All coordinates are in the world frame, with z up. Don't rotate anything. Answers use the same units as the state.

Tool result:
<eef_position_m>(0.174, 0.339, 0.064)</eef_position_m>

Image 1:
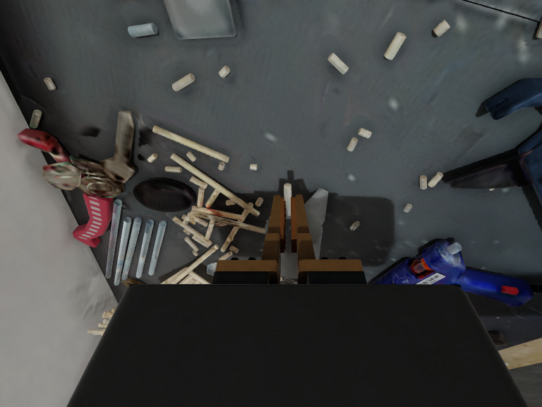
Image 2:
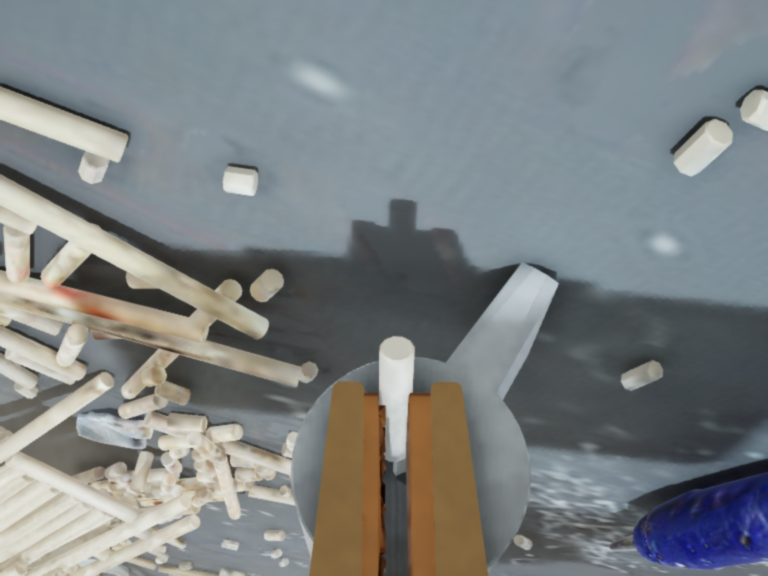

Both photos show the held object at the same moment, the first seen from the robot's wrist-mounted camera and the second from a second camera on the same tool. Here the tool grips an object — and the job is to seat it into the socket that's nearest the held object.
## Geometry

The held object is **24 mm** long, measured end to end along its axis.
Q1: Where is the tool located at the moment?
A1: (0.174, 0.339, 0.064)
